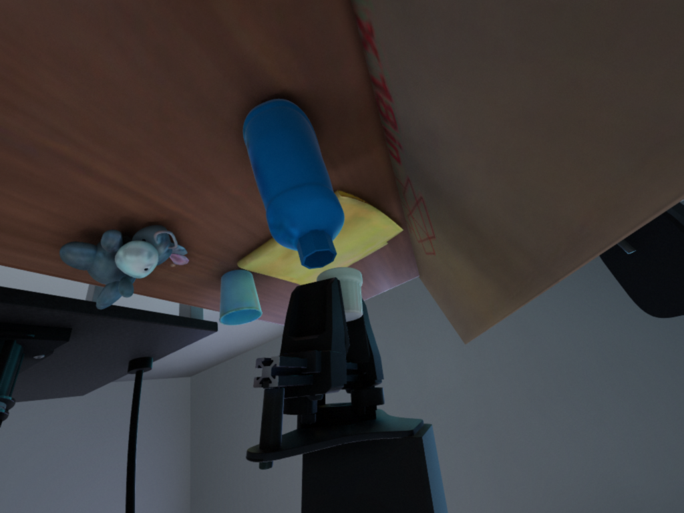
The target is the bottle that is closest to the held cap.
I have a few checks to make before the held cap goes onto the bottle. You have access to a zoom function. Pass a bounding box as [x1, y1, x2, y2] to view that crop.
[270, 210, 370, 310]
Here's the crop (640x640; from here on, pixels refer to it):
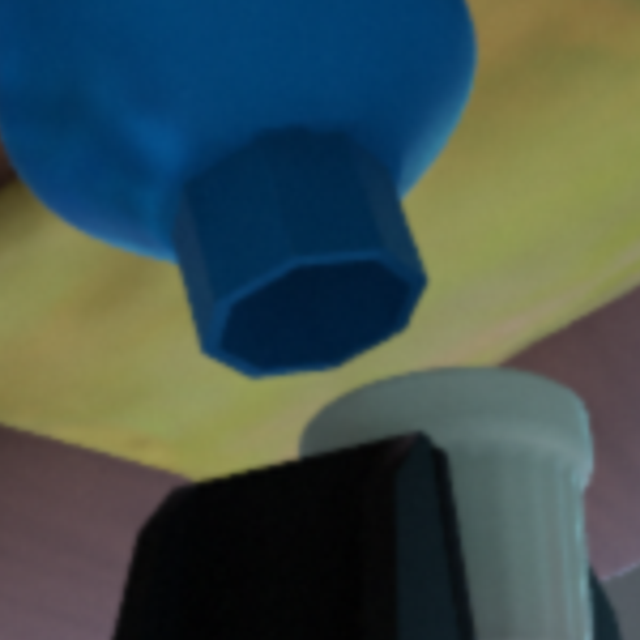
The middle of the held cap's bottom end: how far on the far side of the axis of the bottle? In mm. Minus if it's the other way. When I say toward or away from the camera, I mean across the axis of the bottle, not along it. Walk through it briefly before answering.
Leading end at (442, 427), bottle at (315, 317)
Gap along the axis ≈ 9.9 mm
Pushed straight on, it lands at (410, 335)
Its miss has a component of 46.7 px further from the camera
Scale that way ≈ 5.39 px/mm
Offset = 46.7 / 5.39 = 8.7 mm
Answer: +8.7
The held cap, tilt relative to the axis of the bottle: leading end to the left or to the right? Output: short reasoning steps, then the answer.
Leading end at (442, 427)
10 mm back along its center line: (454, 532)
If it were straight, that would be at (476, 526)
The difference has a component of 22.7 px to the left
At about 11.58 px/mm, that's 22.7 / 11.58 = 2.0 mm
Its back end leans asin(2.0 / 10) = 12° that way, so its leading end points to the right
Answer: right
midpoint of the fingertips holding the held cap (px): (395, 543)
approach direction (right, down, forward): [-0.30, -0.82, 0.48]
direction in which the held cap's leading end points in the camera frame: [-0.11, -0.87, 0.49]
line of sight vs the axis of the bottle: 60°
